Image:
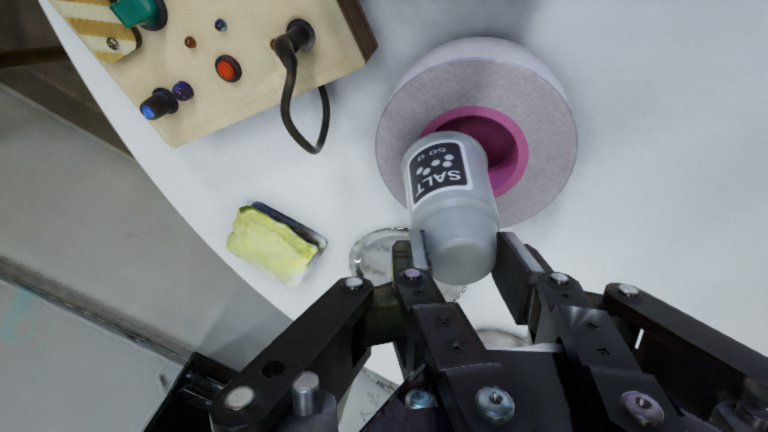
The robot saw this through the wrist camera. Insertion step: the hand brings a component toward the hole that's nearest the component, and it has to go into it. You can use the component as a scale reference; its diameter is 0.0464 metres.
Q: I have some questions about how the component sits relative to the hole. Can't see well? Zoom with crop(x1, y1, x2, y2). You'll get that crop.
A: crop(280, 80, 530, 330)
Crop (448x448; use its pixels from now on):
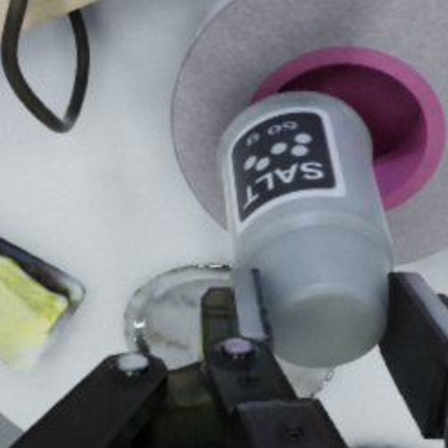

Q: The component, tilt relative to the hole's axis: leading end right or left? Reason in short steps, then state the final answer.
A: Leading end at (292, 156)
50 mm back along its center line: (313, 270)
If it were straight, that would be at (273, 263)
The difference has a component of 40.5 px right
At about 4.07 px/mm, that's 40.5 / 4.07 = 10.0 mm
Its tail end leans asin(10.0 / 50) = 12° that way, so its leading end points left
So: left

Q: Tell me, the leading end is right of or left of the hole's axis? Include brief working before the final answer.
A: Leading end at (292, 156), hole at (340, 140)
Gap along the axis ≈ 5.3 mm
Pushed straight in, it lands at (294, 147)
Its miss has a component of 44.8 px left
Scale that way ≈ 3.34 px/mm
Offset = 44.8 / 3.34 = 13.4 mm
So: left

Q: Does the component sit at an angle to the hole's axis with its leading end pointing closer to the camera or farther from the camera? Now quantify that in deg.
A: closer, 2 degrees

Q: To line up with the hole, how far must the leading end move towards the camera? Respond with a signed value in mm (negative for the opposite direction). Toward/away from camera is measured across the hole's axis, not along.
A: +4.2

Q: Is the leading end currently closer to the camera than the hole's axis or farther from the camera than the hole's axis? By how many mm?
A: farther, 4.2 mm

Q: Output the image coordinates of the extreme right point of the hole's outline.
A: (425, 149)

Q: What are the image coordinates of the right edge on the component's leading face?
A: (369, 156)

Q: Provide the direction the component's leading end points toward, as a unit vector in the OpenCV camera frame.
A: [0.01, -0.66, 0.75]

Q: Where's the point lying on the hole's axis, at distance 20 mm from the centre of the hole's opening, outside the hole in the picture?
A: (337, 177)

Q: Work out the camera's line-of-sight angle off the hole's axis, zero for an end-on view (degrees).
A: 31 degrees
